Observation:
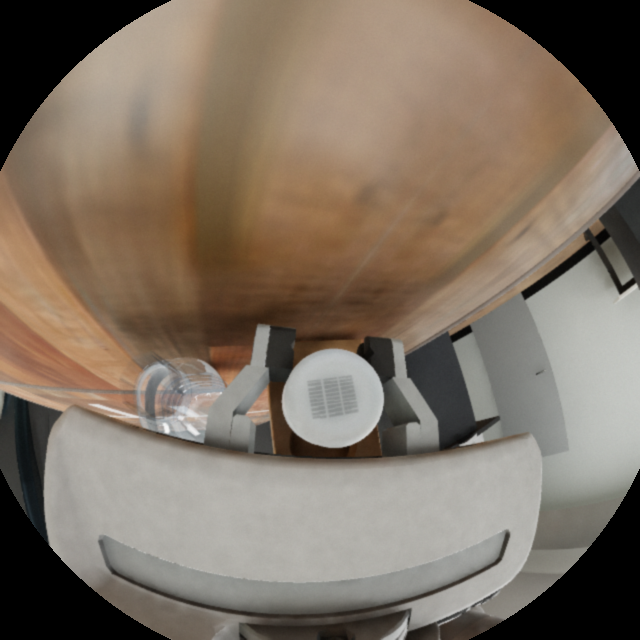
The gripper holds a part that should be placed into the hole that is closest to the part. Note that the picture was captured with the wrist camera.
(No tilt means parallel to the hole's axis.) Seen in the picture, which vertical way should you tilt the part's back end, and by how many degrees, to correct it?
Up, 3°
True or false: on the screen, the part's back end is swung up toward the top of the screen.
False
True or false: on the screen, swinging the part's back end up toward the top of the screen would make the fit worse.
False
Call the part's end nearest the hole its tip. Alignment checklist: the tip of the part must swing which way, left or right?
left
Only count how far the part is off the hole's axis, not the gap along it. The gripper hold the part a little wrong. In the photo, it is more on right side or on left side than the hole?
Left side
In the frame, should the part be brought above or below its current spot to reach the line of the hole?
Below
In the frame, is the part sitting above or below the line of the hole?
Above
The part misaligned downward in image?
No
